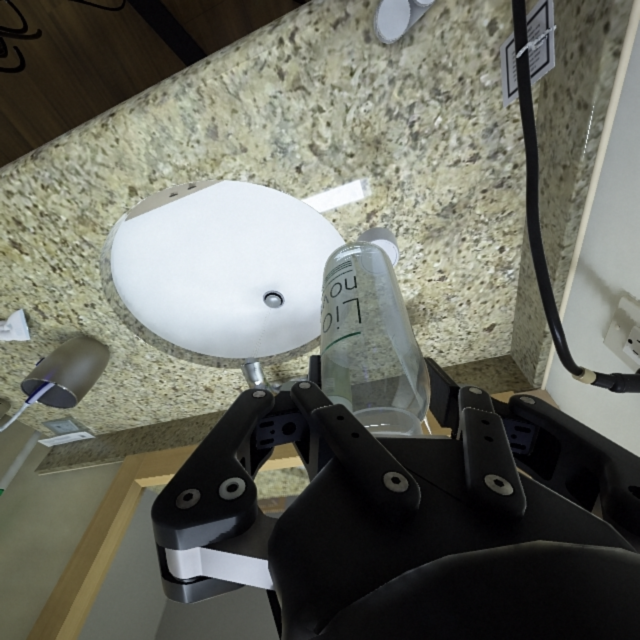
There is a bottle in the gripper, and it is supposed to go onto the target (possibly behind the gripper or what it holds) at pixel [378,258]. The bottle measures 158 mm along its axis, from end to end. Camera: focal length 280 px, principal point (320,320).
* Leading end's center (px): (357,270)
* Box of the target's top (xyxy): [358, 238, 399, 275]
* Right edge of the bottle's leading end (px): (390,261)
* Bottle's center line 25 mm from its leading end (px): (359,289)
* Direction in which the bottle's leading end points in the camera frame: [0.02, -0.71, 0.71]
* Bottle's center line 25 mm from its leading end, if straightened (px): (359,286)
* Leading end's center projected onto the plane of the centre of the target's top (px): (356,267)

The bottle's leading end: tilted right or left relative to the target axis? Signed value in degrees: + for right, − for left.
1

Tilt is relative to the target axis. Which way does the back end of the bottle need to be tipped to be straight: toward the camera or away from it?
The back end needs to be tipped toward the camera.

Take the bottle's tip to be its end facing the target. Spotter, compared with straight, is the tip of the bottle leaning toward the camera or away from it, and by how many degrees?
Toward the camera, 5°

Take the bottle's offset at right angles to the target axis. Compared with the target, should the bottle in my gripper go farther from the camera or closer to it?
It should go closer to the camera.

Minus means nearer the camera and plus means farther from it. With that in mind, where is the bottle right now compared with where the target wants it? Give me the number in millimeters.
+2.8 mm
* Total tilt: 5°
